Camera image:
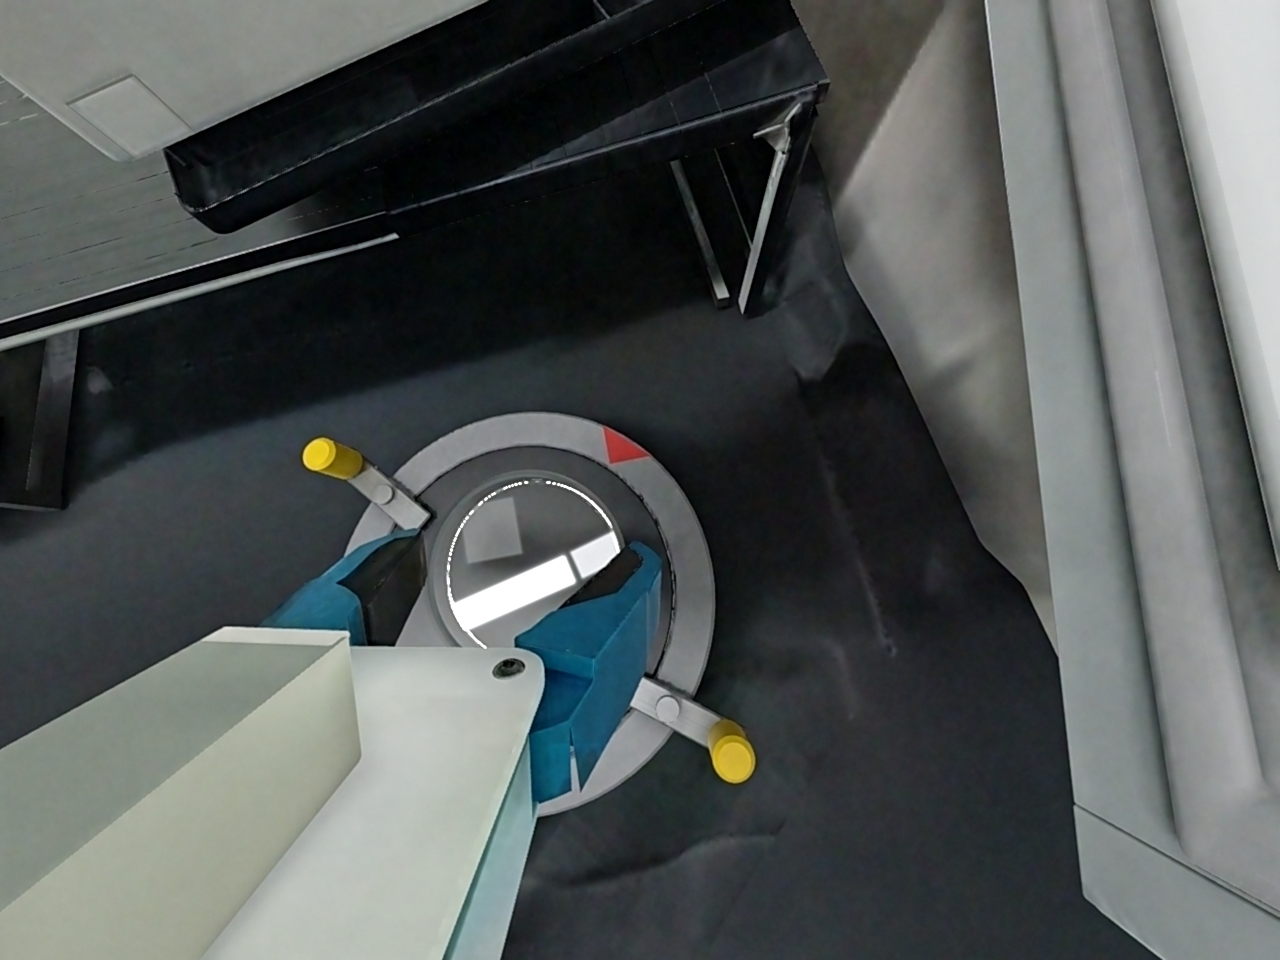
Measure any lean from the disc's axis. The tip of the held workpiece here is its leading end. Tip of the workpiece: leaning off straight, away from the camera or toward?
Toward
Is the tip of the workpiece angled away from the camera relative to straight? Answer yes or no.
no
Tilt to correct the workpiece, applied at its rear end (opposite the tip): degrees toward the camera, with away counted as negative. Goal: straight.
2°
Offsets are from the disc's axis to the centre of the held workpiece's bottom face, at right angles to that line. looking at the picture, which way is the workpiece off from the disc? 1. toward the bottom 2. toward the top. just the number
2
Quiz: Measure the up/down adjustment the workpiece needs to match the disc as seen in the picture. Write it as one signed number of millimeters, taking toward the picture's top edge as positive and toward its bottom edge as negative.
-11.4 mm
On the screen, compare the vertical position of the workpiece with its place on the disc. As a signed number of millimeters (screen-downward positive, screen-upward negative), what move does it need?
+11.4 mm
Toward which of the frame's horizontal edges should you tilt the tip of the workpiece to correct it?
Toward the bottom edge
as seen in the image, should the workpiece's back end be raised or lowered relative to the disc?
it should be raised.
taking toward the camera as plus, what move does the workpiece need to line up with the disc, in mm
-16.3 mm
